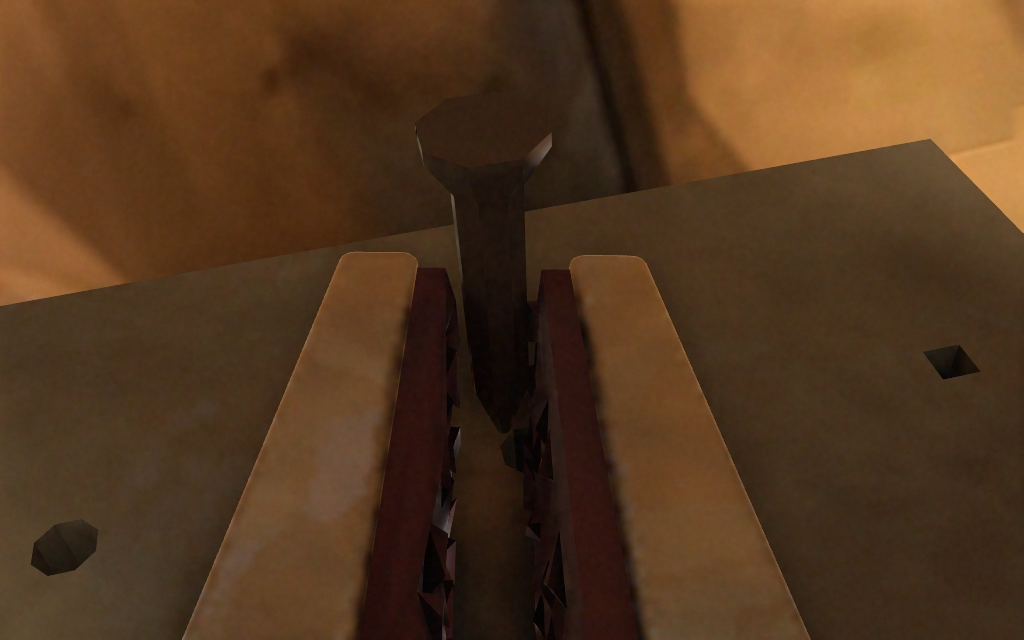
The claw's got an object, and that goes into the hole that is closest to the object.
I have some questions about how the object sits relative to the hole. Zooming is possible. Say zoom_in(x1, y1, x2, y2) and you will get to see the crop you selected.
zoom_in(210, 90, 730, 610)
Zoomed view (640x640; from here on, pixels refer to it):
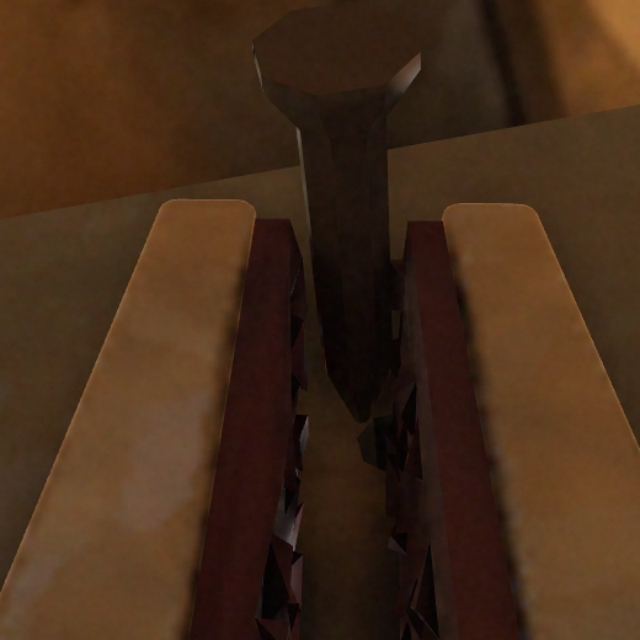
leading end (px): (361, 417)
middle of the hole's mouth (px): (395, 442)
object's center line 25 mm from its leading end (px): (338, 91)
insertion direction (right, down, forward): [0.06, 0.73, 0.68]
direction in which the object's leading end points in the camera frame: [0.04, 0.73, 0.68]
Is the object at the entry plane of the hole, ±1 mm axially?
no
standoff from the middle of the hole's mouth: 4 mm
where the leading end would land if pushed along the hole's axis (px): (365, 453)
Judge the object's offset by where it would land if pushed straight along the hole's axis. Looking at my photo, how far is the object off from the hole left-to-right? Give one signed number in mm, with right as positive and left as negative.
-2 mm
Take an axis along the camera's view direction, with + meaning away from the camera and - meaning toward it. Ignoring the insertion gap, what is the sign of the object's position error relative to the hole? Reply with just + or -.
-
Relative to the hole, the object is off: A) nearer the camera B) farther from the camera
A
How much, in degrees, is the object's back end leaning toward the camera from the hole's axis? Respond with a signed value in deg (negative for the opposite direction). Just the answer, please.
0
